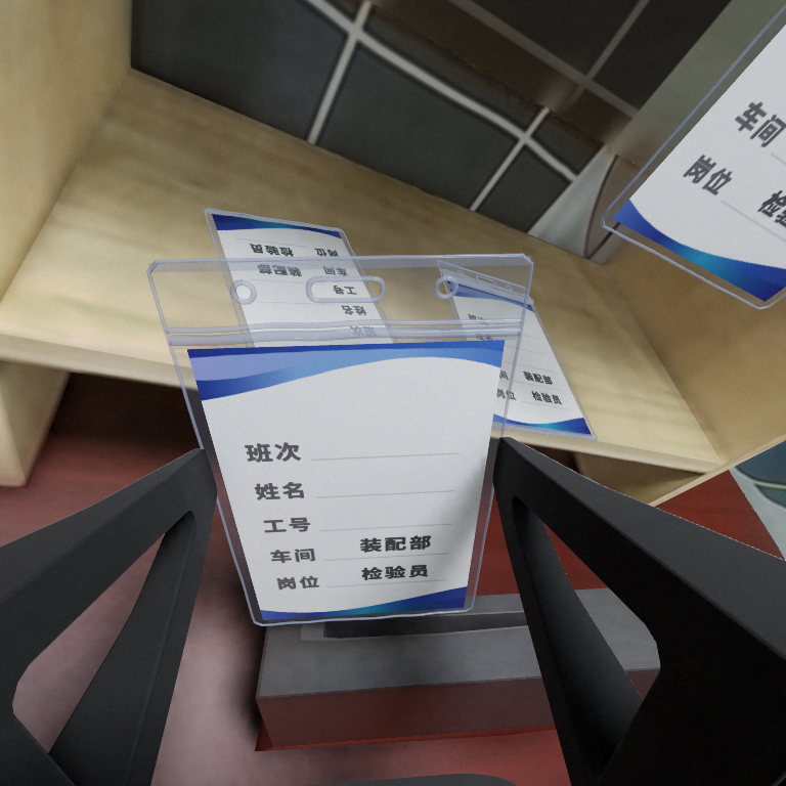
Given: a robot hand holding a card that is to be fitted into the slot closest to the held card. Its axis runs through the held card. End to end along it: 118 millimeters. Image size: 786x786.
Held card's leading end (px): (364, 618)
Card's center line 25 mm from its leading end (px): (362, 571)
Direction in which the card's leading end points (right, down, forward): [0.00, 0.83, 0.56]
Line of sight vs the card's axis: 30°
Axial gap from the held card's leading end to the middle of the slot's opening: 12 mm
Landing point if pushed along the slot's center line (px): (365, 638)

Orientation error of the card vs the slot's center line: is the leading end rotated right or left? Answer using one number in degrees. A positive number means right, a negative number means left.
1

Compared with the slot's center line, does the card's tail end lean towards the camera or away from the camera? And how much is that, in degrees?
1° away

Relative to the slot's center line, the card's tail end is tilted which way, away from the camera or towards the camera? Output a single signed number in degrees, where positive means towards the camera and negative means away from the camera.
-1

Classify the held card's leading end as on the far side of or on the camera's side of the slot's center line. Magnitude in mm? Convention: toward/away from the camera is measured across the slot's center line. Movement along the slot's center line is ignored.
6 mm to the camera's side

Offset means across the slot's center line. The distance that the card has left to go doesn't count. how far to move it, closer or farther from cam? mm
farther, 6 mm
